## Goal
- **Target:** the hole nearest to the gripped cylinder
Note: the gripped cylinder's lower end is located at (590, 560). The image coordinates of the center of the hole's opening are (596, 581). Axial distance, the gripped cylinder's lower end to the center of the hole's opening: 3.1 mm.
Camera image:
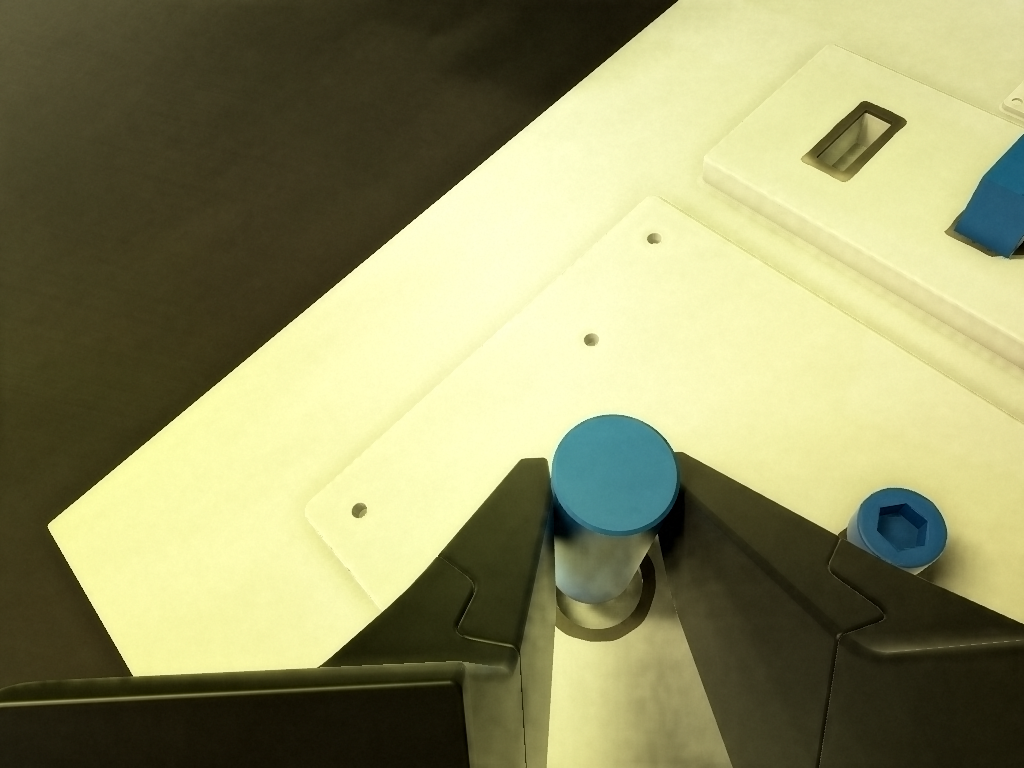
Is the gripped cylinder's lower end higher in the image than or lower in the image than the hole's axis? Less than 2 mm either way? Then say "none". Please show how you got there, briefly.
Bottom at (590, 560), hole at (596, 581)
Gap along the axis ≈ 3.1 mm
Pushed straight in, it lands at (592, 564)
Its miss has a component of 17.3 px toward the top of the picture
Scale that way ≈ 5.37 px/mm
Offset = 17.3 / 5.37 = 3.2 mm
Final answer: Higher
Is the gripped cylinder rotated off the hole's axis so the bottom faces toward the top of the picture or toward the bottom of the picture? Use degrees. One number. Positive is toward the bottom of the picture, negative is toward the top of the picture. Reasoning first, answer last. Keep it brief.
Bottom at (590, 560)
30 mm back along its center line: (603, 514)
If it were straight, that would be at (574, 510)
The difference has a component of 5.1 px toward the bottom of the picture
At about 6.52 px/mm, that's 5.1 / 6.52 = 0.8 mm
Its top leans asin(0.8 / 30) = 2° that way, so its bottom points toward the top of the picture
Final answer: -2
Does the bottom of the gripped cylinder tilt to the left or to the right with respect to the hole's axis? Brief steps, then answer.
Bottom at (590, 560)
30 mm back along its center line: (603, 514)
If it were straight, that would be at (574, 510)
The difference has a component of 29.0 px to the right
At about 6.75 px/mm, that's 29.0 / 6.75 = 4.3 mm
Its top leans asin(4.3 / 30) = 8° that way, so its bottom points to the left
Final answer: Left
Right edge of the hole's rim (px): (642, 579)
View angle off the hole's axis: 13 degrees
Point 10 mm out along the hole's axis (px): (591, 568)
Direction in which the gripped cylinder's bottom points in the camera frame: [0.03, 0.44, 0.90]
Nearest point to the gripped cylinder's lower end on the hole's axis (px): (594, 577)
